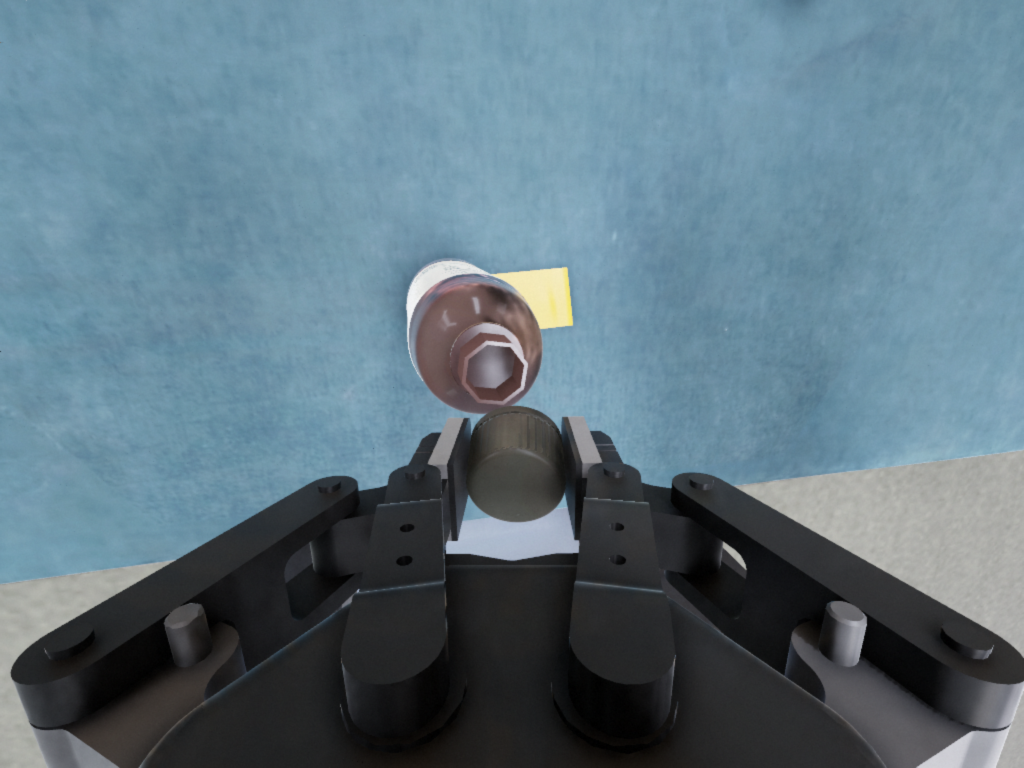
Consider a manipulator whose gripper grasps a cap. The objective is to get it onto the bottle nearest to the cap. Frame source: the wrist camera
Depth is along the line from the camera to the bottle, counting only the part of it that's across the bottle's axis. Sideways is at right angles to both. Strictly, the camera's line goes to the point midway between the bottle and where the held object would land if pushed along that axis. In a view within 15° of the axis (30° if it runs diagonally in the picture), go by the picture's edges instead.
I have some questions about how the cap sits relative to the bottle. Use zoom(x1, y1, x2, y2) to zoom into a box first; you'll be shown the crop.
zoom(350, 300, 620, 570)
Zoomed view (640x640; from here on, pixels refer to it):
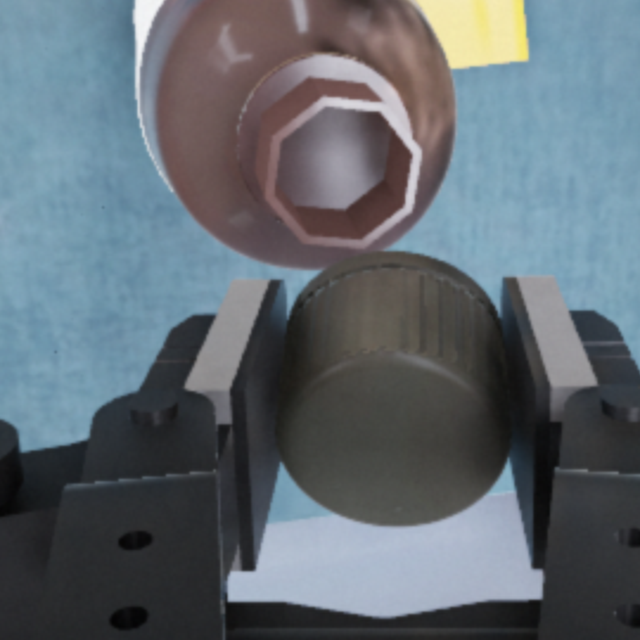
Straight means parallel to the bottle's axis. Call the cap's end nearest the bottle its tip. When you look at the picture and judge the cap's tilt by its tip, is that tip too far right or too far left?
The tip is too far right.
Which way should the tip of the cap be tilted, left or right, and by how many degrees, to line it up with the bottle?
Left, 19 degrees
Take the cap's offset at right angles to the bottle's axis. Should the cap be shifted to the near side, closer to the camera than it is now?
Yes
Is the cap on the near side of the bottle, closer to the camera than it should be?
No
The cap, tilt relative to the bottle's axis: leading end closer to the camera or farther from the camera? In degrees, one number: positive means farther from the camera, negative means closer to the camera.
-9
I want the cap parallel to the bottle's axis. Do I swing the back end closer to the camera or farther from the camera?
Closer
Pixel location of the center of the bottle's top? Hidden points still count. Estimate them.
[344, 174]
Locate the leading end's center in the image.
[394, 342]
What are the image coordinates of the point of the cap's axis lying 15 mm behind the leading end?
[393, 421]
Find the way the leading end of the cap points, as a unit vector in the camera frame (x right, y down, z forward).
[0.02, -0.55, 0.83]
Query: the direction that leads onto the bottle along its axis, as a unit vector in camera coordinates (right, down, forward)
[-0.21, -0.29, 0.93]
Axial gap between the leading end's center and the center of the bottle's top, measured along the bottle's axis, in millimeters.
27.9 mm
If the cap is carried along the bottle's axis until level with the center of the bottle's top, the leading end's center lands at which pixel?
[356, 271]
